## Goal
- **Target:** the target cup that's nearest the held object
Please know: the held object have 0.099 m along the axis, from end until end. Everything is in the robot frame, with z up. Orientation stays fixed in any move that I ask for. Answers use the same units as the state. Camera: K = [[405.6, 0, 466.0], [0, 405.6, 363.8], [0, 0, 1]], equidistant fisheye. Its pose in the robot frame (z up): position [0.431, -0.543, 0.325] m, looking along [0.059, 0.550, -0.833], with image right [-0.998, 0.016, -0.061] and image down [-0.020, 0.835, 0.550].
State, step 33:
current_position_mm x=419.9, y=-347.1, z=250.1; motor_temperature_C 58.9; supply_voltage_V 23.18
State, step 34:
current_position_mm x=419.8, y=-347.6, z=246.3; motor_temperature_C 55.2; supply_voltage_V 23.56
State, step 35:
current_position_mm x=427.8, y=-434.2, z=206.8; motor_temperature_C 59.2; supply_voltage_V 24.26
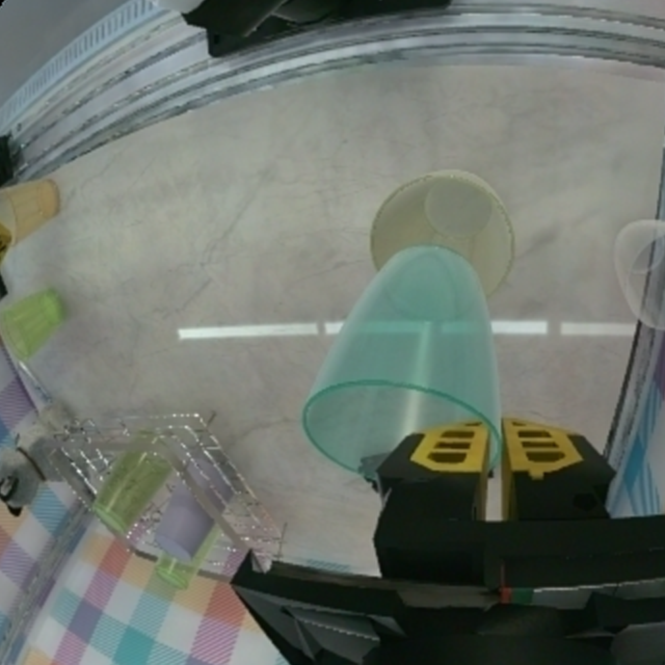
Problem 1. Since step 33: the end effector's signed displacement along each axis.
x=7.9, y=-87.1, z=-43.3

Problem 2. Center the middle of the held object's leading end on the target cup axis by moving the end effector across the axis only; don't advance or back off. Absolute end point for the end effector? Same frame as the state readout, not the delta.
x=422.8, y=-451.5, z=206.8
